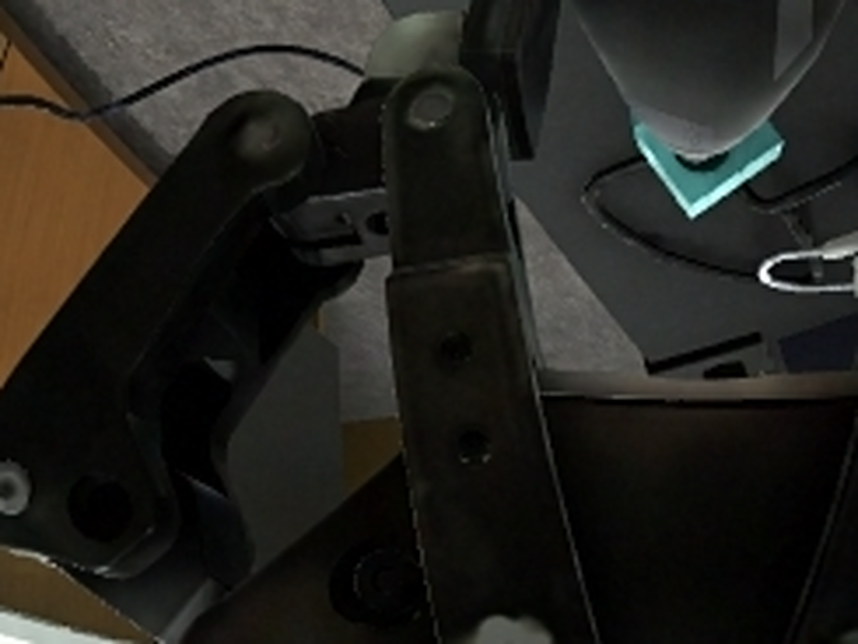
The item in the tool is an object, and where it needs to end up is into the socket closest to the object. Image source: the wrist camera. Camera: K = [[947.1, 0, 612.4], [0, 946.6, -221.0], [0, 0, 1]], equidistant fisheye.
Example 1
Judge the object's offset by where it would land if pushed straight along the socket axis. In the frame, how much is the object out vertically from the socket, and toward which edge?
2.3 mm, toward the bottom edge

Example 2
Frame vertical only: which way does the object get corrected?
Toward the top

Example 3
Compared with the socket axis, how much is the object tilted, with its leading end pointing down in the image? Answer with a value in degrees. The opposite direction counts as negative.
1

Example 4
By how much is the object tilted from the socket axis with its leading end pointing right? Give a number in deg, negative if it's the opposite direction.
-1

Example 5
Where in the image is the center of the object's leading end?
[695, 146]

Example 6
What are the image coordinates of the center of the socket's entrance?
[701, 144]

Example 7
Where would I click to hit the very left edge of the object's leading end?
[677, 146]

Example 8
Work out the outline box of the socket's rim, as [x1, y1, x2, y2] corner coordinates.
[672, 116, 730, 172]

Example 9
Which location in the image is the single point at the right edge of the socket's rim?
[731, 143]

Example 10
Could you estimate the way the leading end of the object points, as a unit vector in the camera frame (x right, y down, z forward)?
[0.06, 0.57, 0.82]

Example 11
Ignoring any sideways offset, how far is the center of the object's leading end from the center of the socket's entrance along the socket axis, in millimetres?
Hard to tell when looking along the axis: about 0 to 22 mm. A side view would help.

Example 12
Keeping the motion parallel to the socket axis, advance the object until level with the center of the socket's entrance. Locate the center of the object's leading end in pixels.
[695, 152]
